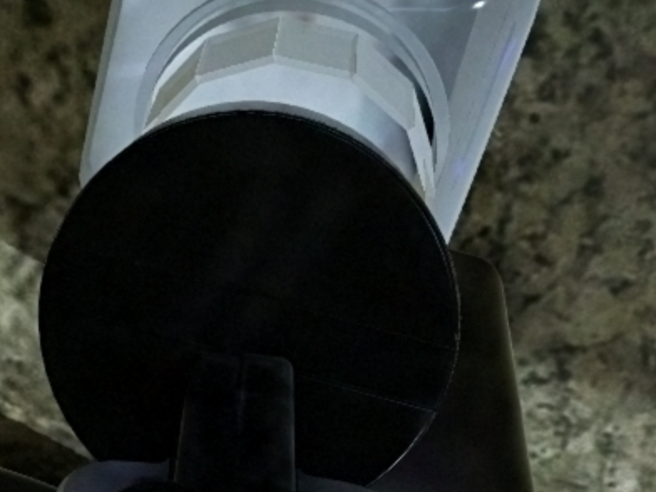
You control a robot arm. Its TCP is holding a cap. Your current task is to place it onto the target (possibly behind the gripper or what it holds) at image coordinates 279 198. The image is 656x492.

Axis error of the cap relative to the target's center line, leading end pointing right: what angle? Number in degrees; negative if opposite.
0
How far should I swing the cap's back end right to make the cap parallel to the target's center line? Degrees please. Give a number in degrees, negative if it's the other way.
0
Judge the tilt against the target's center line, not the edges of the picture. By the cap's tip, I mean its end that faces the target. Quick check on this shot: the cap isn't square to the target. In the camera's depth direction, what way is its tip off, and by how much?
Away from the camera, 20°
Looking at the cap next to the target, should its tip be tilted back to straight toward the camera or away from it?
Its tip should be tilted back toward the camera.
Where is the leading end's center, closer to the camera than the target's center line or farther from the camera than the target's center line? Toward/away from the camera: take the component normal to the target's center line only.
farther
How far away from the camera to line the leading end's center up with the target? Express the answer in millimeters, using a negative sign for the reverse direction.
-2
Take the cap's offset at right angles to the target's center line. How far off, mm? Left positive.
2 mm
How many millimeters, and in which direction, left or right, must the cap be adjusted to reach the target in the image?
2 mm, right
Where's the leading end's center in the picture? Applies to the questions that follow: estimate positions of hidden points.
(250, 291)
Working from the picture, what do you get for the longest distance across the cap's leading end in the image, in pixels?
379 px
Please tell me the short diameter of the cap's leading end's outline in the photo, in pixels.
369 px
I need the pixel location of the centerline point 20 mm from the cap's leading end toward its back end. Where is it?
(245, 323)
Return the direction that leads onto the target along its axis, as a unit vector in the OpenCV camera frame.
[0.13, -0.51, 0.85]
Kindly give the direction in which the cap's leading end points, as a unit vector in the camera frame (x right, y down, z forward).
[0.08, -0.19, 0.98]
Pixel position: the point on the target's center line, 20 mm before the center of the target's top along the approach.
(270, 260)
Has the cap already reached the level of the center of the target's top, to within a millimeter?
no
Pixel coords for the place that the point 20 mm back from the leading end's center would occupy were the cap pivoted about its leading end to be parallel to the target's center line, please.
(236, 371)
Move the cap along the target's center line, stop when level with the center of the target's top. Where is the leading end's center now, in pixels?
(264, 206)
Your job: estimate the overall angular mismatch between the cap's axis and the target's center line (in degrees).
20°
